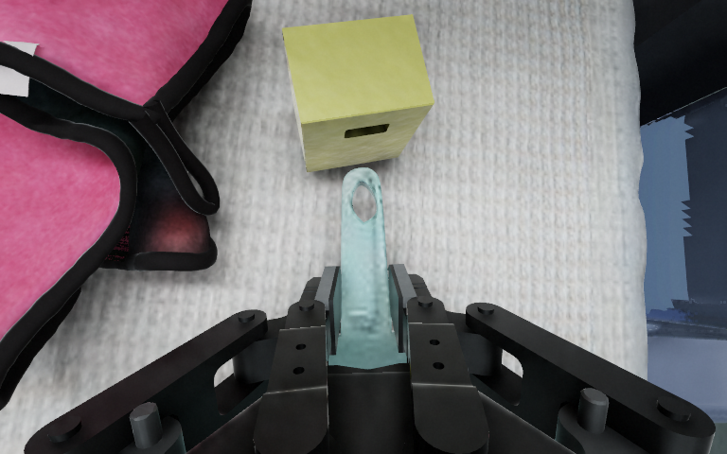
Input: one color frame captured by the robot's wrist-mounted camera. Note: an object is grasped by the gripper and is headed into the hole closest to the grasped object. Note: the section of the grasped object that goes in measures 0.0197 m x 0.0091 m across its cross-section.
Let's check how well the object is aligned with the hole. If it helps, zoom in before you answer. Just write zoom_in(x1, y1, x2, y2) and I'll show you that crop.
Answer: zoom_in(250, 100, 460, 310)
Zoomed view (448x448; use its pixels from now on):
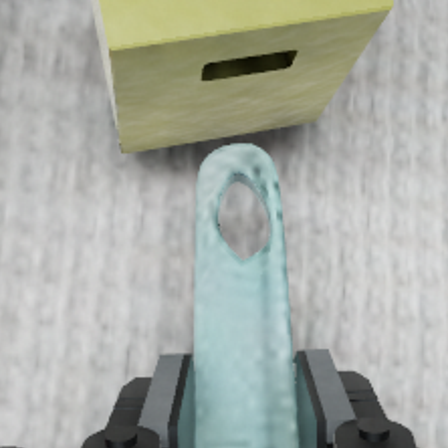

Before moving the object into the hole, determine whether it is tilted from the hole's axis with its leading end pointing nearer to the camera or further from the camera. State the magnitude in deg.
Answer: 5 degrees further

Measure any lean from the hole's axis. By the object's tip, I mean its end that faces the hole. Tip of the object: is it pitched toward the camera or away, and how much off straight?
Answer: Away, 5°

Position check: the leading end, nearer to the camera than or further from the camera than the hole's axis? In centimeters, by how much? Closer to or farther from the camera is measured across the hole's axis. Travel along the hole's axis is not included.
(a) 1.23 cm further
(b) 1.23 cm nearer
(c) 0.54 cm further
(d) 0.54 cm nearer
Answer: a

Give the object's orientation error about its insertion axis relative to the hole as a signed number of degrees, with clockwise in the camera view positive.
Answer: -7°

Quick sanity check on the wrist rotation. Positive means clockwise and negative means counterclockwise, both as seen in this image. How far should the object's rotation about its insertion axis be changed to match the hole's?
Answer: 7°

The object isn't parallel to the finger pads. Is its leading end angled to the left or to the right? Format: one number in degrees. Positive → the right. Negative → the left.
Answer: 0

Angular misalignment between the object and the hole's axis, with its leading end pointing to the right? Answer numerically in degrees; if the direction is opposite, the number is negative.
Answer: +10

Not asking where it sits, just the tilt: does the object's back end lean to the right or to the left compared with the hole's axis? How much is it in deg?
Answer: 10 degrees left

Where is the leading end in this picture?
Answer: (237, 148)

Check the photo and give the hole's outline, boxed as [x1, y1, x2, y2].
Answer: [200, 49, 299, 82]

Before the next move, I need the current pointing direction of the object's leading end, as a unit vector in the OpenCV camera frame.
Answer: [-0.04, -0.98, 0.18]

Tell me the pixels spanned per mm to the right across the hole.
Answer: 4.7

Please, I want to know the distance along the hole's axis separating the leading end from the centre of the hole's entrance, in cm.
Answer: 1.37

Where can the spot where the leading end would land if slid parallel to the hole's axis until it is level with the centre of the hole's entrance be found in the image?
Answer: (225, 91)

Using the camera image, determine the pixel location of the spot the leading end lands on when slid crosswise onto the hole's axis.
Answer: (262, 126)

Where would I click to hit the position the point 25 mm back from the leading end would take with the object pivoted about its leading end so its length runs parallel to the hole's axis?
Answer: (260, 253)
